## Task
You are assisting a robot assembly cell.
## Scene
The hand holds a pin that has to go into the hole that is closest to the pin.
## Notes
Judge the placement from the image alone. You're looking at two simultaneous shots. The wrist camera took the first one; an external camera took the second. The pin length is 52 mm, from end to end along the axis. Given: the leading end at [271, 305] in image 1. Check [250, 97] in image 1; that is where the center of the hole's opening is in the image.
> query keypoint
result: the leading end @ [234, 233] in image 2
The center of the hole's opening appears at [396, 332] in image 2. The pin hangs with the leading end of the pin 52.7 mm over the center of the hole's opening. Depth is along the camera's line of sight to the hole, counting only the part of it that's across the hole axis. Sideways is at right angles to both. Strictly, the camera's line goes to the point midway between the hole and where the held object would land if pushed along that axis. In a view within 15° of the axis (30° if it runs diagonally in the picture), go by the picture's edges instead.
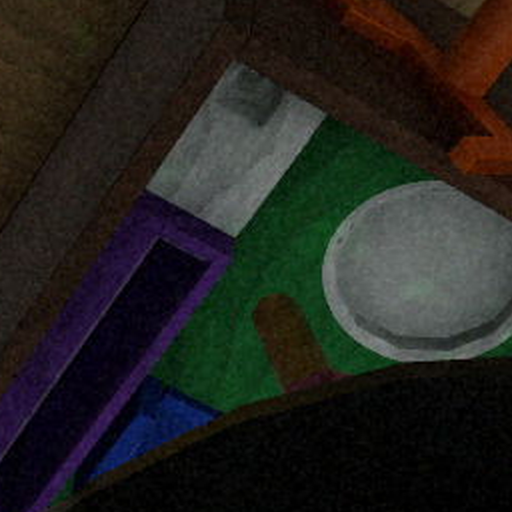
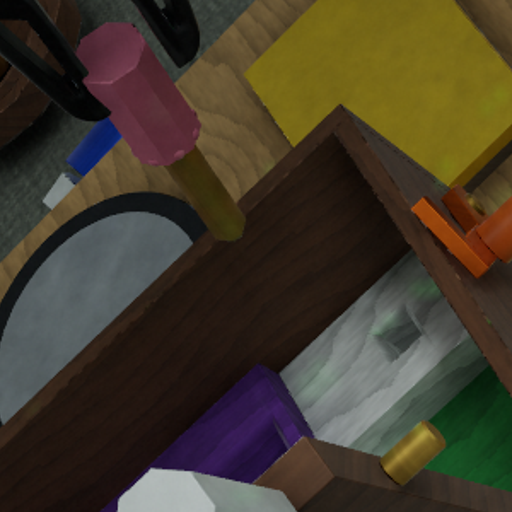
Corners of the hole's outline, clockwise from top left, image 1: [241, 64], [286, 90], [258, 128], [214, 103]
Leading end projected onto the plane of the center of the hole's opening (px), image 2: [411, 351]

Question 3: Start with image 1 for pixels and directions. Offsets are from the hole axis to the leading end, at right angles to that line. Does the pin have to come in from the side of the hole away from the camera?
Yes
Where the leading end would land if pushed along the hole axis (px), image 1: [283, 112]
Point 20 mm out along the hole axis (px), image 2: [333, 290]
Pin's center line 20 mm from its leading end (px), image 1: [305, 377]
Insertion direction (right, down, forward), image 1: [0.04, -0.51, 0.86]
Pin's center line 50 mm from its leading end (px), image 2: [113, 59]
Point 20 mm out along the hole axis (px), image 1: [243, 159]

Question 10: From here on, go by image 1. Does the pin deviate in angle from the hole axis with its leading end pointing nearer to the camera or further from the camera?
Further

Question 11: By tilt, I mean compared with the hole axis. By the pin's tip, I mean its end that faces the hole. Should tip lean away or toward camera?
toward
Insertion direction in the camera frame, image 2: [0.53, 0.41, 0.74]

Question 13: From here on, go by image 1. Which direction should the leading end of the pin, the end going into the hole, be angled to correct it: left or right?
right

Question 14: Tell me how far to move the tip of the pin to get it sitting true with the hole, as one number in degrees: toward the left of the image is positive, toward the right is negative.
-12°

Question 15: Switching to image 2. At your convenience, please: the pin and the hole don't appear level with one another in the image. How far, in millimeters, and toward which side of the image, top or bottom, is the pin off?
Toward the bottom, 1 mm
